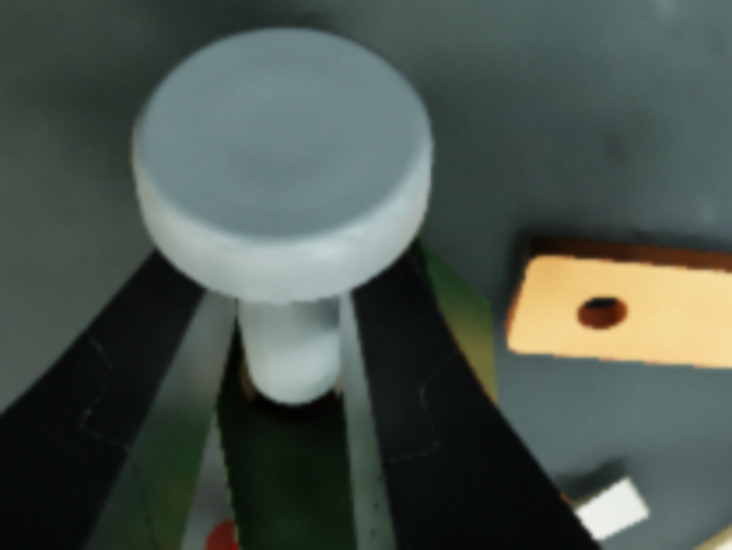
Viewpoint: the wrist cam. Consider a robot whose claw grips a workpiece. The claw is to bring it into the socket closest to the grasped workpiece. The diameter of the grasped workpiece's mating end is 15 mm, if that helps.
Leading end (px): [294, 363]
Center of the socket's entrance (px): [292, 370]
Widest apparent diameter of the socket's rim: 105 px
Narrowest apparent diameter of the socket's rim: 98 px
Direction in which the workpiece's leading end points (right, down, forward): [0.01, 0.48, 0.88]
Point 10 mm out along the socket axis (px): [291, 346]
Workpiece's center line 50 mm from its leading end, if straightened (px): [284, 197]
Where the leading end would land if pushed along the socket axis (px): [294, 369]
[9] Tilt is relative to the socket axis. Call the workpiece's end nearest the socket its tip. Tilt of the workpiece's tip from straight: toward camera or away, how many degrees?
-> Toward, 7°
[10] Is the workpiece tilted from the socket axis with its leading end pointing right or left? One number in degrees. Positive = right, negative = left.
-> 0
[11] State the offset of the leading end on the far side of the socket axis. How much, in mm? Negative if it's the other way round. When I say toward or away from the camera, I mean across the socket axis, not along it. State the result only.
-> 0.2
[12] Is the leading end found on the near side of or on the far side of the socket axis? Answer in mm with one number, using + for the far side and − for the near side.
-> 0.2
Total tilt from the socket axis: 7°
